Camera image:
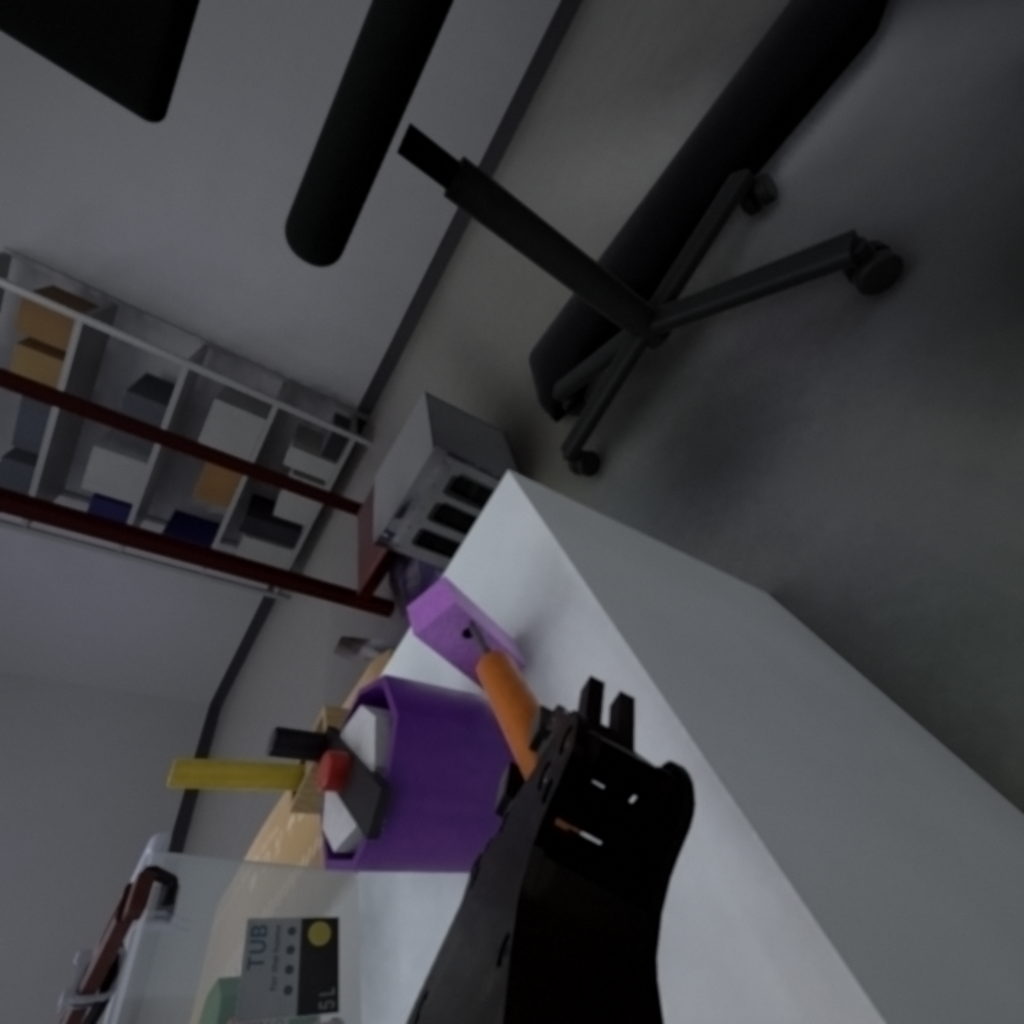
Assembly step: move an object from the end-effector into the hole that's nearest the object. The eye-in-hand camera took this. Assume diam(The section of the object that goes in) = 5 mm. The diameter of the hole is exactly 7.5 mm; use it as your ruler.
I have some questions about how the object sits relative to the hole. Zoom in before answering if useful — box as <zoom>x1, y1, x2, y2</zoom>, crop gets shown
<zoom>410, 580, 510, 680</zoom>
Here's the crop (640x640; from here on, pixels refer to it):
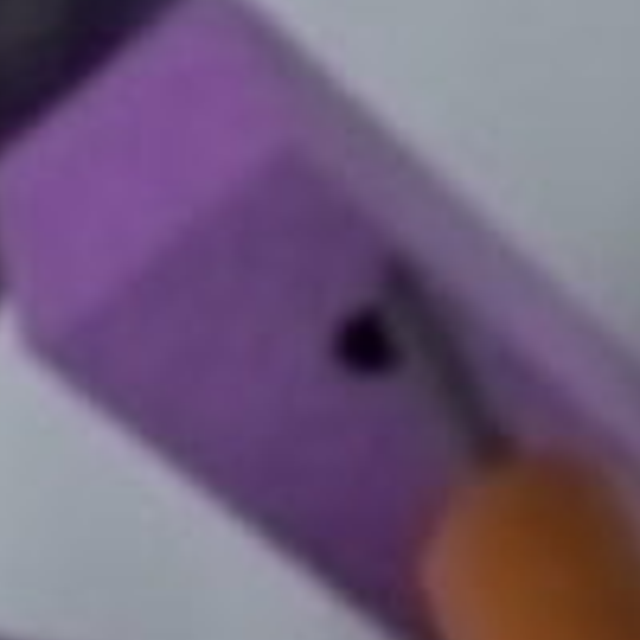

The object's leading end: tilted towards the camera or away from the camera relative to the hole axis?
away

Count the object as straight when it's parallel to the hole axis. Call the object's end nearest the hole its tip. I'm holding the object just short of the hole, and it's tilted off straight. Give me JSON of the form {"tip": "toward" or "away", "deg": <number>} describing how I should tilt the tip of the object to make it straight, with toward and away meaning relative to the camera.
{"tip": "toward", "deg": 11}

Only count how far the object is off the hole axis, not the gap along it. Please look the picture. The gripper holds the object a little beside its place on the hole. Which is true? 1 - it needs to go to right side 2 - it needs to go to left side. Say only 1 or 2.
2

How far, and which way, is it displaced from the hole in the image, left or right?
3.1 mm right

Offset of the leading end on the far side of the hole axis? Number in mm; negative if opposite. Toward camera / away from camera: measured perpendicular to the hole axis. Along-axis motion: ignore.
-7.8

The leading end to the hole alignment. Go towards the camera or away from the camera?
away
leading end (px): (390,269)
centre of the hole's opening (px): (377,339)
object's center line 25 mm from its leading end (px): (466,413)
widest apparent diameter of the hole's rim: 89 px
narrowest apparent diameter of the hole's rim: 67 px
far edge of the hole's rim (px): (389,370)
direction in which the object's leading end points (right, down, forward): [-0.31, -0.23, 0.92]
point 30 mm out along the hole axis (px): (470,584)
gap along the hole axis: 1.6 mm
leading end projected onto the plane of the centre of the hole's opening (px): (385,258)
